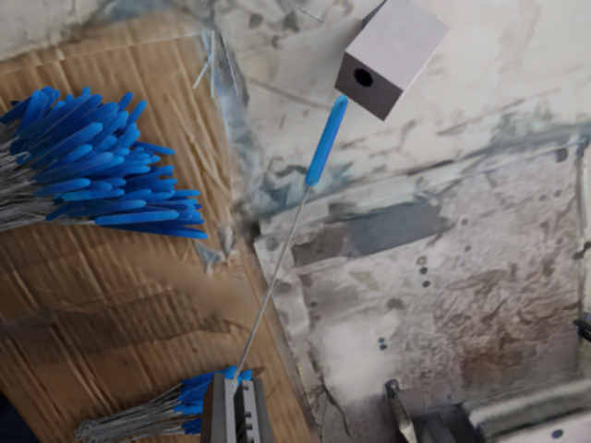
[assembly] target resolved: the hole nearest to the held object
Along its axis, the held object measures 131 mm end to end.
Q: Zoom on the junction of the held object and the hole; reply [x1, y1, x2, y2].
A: [280, 60, 400, 180]
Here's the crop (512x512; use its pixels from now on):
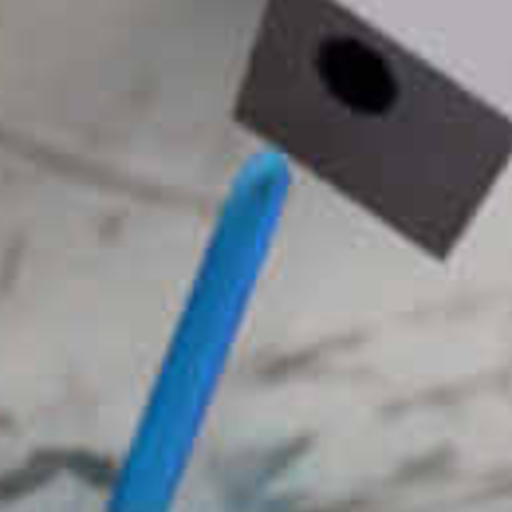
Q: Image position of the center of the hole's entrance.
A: [356, 76]
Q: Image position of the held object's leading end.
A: [272, 157]
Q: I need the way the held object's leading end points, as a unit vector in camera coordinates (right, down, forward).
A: [0.35, -0.91, 0.22]
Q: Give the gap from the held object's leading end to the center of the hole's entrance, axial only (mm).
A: 12
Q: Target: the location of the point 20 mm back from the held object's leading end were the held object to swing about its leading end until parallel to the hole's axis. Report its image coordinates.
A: [162, 294]
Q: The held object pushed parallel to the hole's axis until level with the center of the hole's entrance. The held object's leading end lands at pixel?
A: [336, 77]
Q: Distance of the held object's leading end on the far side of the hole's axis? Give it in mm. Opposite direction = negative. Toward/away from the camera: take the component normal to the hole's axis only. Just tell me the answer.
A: 2
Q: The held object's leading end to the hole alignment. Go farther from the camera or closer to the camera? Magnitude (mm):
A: 2 mm closer
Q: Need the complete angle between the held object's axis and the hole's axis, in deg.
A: 16
